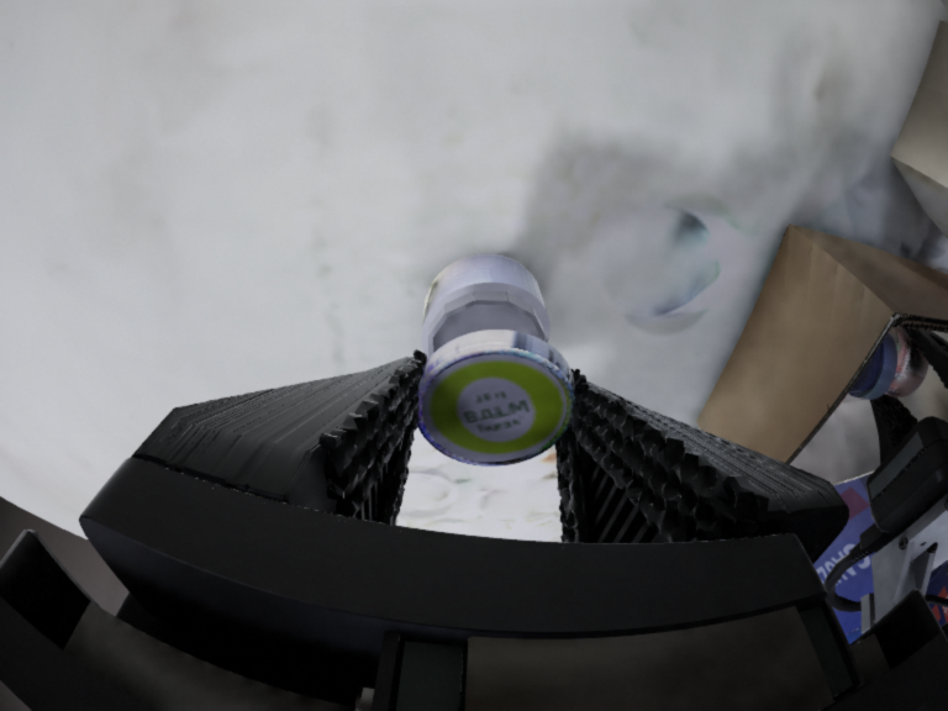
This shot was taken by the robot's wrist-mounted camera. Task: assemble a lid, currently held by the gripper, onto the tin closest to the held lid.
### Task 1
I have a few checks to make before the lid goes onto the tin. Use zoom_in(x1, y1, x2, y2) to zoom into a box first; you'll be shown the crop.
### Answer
zoom_in(410, 230, 650, 470)
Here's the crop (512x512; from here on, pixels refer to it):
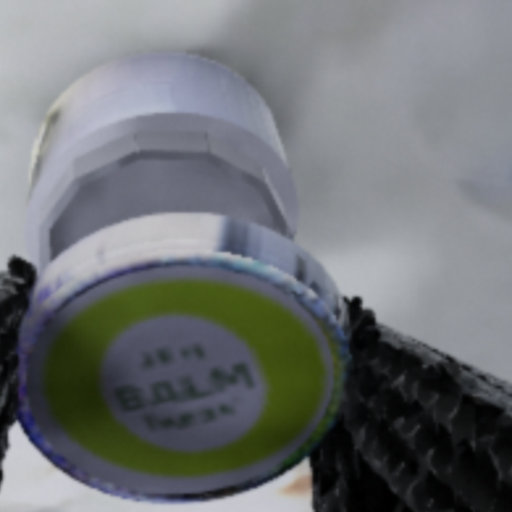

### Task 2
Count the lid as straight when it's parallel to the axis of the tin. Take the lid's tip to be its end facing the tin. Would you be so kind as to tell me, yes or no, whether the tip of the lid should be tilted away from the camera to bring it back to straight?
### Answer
No

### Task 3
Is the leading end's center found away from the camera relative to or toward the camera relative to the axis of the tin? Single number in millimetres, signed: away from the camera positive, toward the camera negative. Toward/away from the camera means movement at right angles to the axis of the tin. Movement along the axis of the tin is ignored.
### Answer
-0.1

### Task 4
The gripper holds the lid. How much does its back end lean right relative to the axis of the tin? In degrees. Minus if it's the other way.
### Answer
-5

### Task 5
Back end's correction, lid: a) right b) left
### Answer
a

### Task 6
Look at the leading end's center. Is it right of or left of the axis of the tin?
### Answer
right

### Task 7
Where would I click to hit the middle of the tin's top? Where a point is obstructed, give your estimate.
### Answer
(164, 255)

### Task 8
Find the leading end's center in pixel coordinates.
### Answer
(180, 357)

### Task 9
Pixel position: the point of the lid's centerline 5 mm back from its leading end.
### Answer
(179, 384)

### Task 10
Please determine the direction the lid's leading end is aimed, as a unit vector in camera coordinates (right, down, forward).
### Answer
[0.05, -0.56, 0.83]

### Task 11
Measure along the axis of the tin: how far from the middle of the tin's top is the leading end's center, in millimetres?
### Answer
19.5 mm

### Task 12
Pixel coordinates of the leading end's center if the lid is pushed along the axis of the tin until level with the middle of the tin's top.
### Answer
(169, 254)
